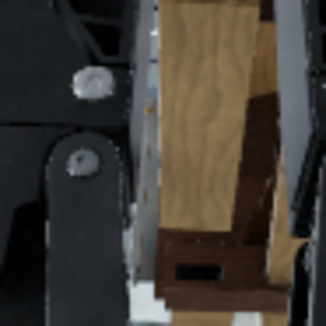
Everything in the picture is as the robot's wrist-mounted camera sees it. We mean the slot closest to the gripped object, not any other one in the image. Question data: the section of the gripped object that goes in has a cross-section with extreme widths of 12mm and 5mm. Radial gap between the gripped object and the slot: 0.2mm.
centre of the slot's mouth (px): (199, 272)
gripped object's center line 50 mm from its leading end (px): (200, 147)
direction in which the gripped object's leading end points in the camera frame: [0.00, 0.66, 0.76]
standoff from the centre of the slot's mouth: 16 mm
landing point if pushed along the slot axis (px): (193, 265)
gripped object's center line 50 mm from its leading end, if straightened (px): (199, 115)
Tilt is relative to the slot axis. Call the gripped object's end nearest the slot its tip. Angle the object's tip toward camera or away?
toward
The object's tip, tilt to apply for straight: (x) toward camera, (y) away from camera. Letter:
x
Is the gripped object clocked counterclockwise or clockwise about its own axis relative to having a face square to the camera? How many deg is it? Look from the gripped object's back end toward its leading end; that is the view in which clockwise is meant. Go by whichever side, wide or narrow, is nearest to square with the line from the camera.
Unclear from this view: somewhere between 19.0° clockwise and 10.0° counterclockwise. I'd look again from closer, or from another side.
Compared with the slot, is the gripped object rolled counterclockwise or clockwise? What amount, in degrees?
Hard to tell from this view: probably between 14.0° clockwise and 15.0° counterclockwise. I'd look again from closer, or from another side.
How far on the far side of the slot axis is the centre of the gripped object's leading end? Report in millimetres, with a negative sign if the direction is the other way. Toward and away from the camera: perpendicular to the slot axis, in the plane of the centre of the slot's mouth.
3
